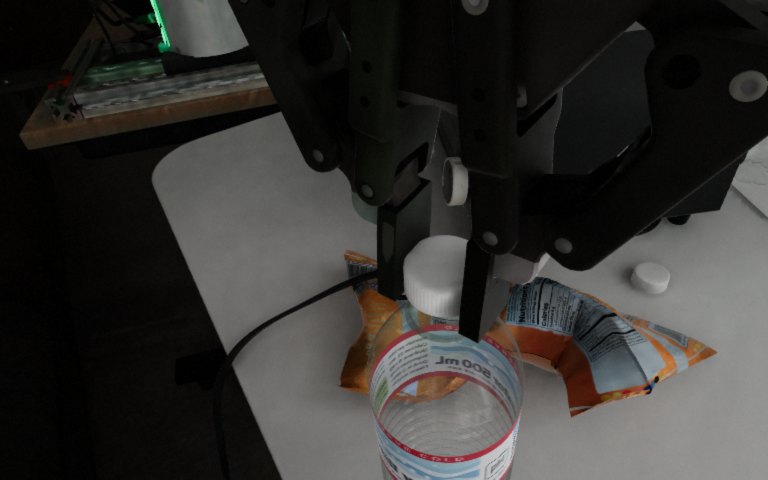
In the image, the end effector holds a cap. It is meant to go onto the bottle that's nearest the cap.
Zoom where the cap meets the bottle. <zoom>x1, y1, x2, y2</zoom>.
<zoom>390, 250, 520, 380</zoom>
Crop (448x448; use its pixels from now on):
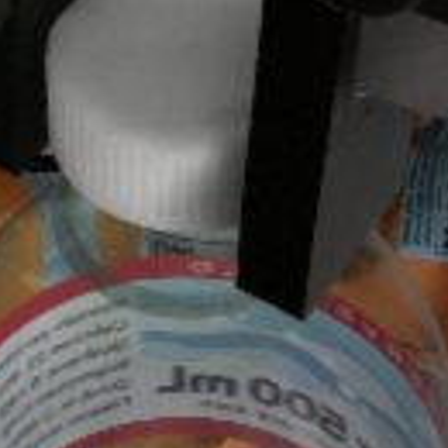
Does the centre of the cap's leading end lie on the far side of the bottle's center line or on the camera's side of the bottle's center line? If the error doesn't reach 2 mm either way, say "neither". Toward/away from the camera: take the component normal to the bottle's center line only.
neither
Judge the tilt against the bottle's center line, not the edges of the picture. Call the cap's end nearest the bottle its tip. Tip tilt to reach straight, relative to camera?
4° toward the camera.
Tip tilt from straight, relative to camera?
4° away from the camera.
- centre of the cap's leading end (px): [186, 119]
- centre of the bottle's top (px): [186, 201]
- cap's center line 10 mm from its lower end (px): [187, 50]
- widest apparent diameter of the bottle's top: 275 px
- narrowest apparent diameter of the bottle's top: 205 px
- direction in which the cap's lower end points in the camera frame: [0.08, 0.71, 0.70]
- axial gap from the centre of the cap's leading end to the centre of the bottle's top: 12.5 mm
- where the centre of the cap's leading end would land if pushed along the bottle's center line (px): [187, 204]
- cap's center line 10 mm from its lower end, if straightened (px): [186, 44]
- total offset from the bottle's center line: 0.4 mm
